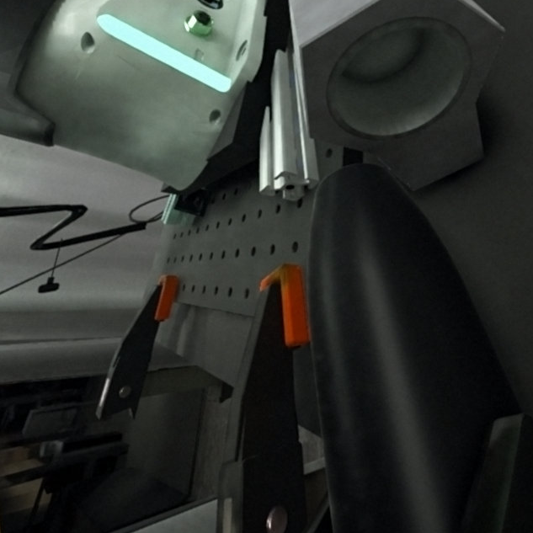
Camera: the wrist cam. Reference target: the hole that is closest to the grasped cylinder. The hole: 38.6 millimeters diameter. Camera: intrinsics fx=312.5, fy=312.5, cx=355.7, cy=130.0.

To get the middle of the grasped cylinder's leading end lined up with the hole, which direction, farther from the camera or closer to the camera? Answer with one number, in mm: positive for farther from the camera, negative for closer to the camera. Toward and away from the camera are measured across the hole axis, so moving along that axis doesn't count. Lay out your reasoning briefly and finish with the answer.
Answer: Leading end at [353, 184], hole at [400, 88]
Gap along the axis ≈ 11.3 mm
Pushed straight in, it lands at [346, 157]
Its miss has a component of 46.4 px farther from the camera
Scale that way ≈ 2.12 px/mm
Offset = 46.4 / 2.12 = 21.9 mm
Answer: -21.9

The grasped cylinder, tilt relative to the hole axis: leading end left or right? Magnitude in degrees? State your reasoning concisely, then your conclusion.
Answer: Leading end at [353, 184]
50 mm back along its center line: [407, 375]
If it were straight, that would be at [403, 376]
The difference has a component of 3.6 px right
At about 4.63 px/mm, that's 3.6 / 4.63 = 0.8 mm
Its rear end leans asin(0.8 / 50) = 1° that way, so its leading end points left
Answer: 1° left

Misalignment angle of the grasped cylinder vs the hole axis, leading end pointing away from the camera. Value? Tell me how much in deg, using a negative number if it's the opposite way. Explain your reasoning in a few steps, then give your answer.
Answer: If it were straight, the grasped cylinder would be seen about 57° from end-on
It's seen about 58° from end-on
Its rear end leans 58 - 57 = 1° farther from the camera, so its leading end points closer to the camera
Answer: -1

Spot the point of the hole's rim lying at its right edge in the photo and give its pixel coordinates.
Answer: [464, 65]

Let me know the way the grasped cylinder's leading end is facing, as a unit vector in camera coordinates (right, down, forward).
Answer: [-0.24, -0.71, 0.66]

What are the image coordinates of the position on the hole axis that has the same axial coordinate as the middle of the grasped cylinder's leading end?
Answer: [413, 114]
